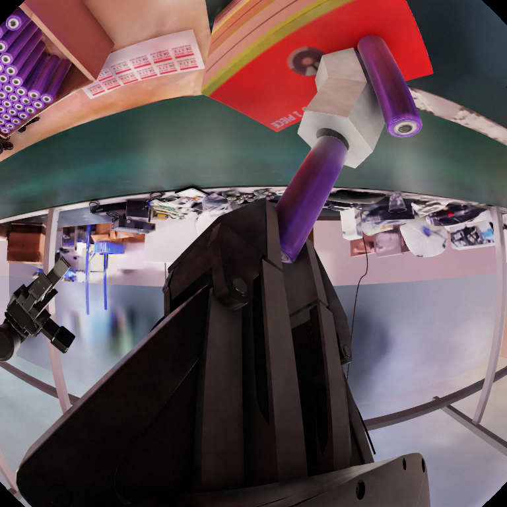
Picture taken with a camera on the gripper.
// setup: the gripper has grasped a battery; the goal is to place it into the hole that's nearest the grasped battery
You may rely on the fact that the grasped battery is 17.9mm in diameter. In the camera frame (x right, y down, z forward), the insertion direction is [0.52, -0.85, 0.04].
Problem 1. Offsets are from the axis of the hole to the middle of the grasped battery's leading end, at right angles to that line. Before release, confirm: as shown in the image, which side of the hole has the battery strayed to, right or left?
Right
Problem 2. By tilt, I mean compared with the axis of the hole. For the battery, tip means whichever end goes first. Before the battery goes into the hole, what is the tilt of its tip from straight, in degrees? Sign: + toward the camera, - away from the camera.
-12°
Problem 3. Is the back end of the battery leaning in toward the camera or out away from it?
toward
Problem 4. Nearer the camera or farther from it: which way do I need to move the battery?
Farther from it.
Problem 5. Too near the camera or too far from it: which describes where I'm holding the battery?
Too near the camera.
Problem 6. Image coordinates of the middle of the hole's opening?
(332, 141)
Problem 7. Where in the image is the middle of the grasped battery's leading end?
(332, 148)
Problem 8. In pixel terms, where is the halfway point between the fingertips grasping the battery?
(267, 241)
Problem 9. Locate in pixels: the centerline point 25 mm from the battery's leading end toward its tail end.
(314, 181)
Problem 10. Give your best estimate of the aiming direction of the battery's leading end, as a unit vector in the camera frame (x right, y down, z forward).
[0.50, -0.83, 0.24]
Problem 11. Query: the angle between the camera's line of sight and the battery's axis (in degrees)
44°
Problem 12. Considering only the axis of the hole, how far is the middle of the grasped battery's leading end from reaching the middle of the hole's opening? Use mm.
6 mm
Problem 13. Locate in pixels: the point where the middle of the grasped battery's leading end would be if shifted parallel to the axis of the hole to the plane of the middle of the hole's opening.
(336, 141)
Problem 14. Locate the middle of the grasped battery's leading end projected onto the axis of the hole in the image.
(328, 148)
